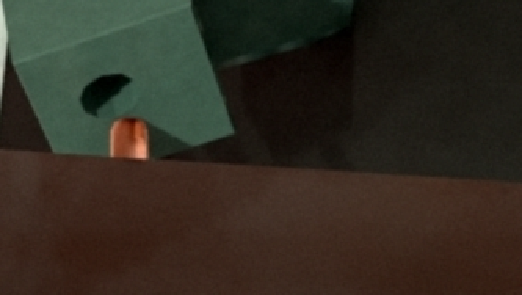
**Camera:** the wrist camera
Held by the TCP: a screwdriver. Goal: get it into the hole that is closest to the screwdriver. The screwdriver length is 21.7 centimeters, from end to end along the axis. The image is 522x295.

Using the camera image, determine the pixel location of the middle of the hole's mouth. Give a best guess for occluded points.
[109, 96]

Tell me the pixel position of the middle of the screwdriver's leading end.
[129, 130]

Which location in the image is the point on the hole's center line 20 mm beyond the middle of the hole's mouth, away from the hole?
[130, 183]

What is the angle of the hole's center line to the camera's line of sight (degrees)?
43 degrees

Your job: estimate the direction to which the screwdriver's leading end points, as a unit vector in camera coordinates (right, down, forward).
[0.00, -0.63, 0.78]

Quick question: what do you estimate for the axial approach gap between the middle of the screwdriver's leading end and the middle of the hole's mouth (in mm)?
0.6 mm

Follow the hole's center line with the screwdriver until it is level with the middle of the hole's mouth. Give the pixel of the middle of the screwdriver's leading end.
[128, 128]

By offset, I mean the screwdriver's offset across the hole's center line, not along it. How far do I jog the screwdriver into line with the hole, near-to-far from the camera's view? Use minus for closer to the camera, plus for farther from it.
-8.1 mm

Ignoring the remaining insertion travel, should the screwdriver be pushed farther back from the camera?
No.

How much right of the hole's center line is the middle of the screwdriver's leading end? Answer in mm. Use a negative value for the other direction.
1.7

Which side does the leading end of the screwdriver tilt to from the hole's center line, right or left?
right

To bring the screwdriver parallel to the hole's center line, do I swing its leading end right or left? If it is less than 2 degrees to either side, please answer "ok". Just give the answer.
left
